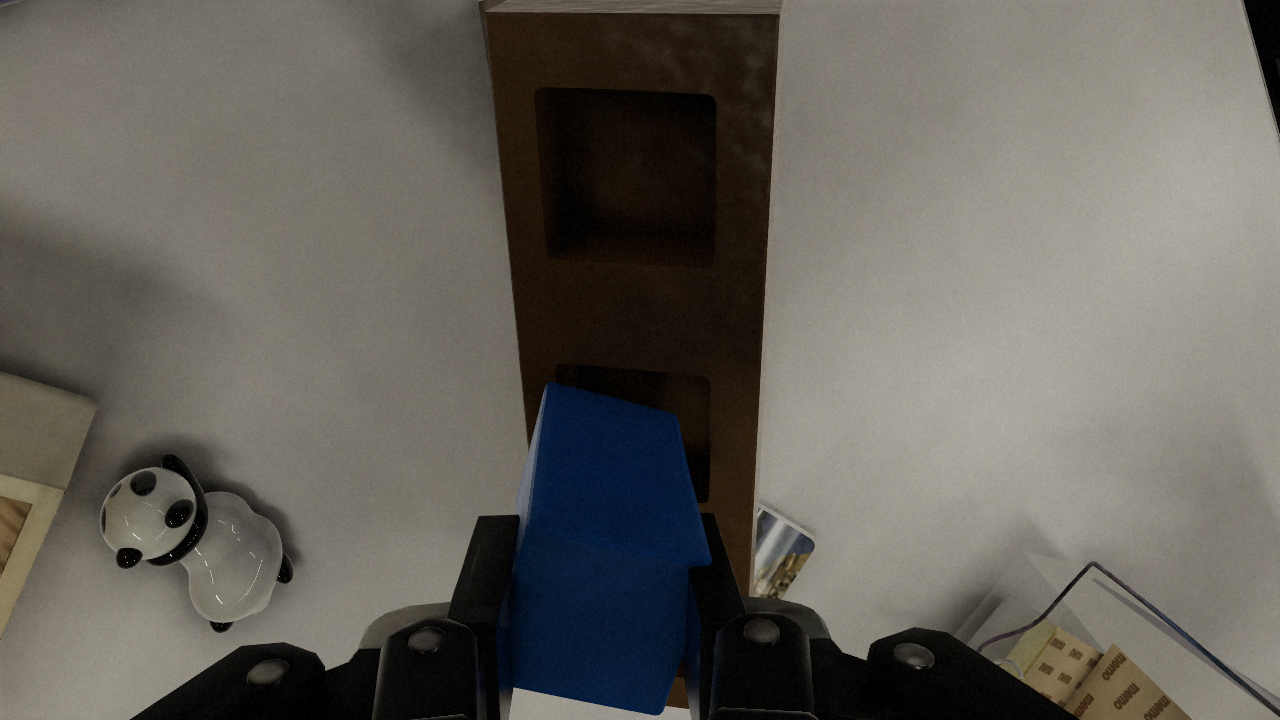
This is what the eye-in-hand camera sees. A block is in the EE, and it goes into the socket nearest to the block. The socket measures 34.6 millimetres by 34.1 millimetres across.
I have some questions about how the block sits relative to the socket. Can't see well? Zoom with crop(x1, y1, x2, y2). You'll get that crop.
crop(350, 140, 930, 720)
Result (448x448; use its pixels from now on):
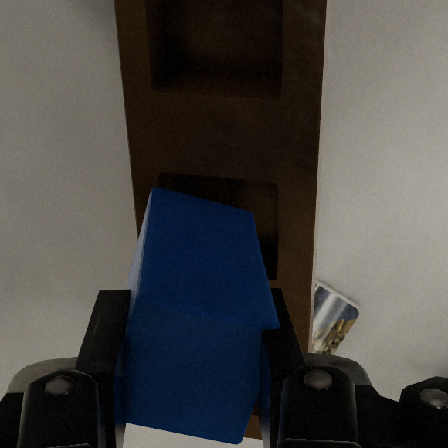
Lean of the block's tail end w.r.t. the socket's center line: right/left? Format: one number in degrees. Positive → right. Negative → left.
+9
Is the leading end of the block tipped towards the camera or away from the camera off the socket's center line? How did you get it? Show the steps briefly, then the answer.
Leading end at (190, 246)
50 mm back along its center line: (190, 345)
If it were straight, that would be at (142, 378)
The difference has a component of 38.8 px towards the camera
At about 3.2 px/mm, that's 38.8 / 3.2 = 12.1 mm
Its tail end leans asin(12.1 / 50) = 14° that way, so its leading end points away from the camera
So: away
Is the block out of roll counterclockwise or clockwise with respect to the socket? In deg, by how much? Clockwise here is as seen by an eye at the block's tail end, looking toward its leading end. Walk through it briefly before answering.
Across its leading end, its midline runs from (139, 234) to (241, 258)
Matched to the socket, that would run from (137, 247) to (243, 245)
So it's rolled about 16° clockwise
So: 16° clockwise
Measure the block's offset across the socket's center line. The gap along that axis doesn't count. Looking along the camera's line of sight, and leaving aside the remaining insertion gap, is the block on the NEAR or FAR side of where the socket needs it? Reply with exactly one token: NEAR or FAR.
FAR
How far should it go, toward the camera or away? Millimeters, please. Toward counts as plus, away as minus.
+4.3 mm
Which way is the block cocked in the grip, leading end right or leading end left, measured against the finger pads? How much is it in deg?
0°
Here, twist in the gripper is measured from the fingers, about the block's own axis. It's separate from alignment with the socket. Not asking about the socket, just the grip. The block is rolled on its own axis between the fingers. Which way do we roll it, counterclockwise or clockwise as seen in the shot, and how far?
Counterclockwise, 15°
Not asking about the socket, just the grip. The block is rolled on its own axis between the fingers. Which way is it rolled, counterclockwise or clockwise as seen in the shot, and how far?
Clockwise, 15°
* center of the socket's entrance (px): (219, 228)
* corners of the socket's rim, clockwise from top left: (158, 172), (279, 180), (277, 280), (165, 270)
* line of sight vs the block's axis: 25°
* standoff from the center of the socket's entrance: 6.8 mm
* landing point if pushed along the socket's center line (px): (195, 232)
